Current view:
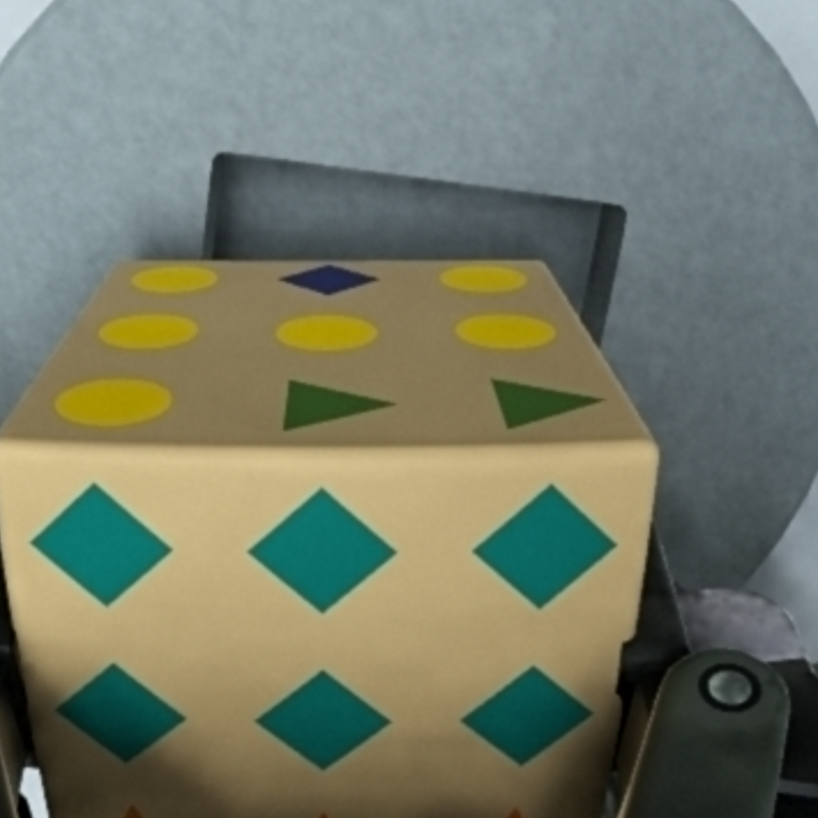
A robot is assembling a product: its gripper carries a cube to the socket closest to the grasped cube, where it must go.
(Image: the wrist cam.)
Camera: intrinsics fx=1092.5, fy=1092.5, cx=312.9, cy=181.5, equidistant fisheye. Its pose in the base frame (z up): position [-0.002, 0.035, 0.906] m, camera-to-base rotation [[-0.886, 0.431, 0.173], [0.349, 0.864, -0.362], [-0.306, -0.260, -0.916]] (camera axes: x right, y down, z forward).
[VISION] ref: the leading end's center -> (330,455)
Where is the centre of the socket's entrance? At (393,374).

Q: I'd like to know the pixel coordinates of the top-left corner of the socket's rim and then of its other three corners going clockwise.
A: (212,150), (629,205), (548,562), (177,518)
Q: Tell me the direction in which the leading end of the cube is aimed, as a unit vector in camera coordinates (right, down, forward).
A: [0.03, -0.21, 0.98]
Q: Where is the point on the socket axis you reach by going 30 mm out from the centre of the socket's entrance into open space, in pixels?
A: (399,468)
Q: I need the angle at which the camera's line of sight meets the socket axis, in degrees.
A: 23.2°
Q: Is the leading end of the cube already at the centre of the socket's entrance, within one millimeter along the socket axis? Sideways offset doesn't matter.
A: No
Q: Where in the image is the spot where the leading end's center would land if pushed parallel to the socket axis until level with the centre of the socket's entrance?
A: (332,413)
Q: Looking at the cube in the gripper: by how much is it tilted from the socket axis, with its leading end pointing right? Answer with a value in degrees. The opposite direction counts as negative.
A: -1.0
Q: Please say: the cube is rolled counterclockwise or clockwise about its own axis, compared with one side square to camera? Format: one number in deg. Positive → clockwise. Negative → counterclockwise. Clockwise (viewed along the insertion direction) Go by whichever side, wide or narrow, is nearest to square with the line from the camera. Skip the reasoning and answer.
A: -1.4
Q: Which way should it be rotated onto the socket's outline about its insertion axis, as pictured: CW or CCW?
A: CW
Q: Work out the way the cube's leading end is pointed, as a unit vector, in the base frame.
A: [0.06, -0.52, -0.85]
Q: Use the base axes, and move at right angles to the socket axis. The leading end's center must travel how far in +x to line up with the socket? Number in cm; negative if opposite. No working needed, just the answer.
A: -1.11
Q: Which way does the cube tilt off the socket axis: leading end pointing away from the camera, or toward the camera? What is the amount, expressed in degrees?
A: Away, 1.0°
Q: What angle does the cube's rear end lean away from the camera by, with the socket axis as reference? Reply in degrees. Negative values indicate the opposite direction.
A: -1.0
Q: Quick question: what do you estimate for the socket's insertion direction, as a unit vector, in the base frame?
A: [0.03, -0.53, -0.85]
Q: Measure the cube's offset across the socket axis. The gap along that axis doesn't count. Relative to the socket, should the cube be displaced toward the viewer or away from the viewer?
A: Toward the viewer
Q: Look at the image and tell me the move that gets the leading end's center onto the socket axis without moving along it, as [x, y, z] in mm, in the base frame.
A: [-11.1, -1.6, 0.6]
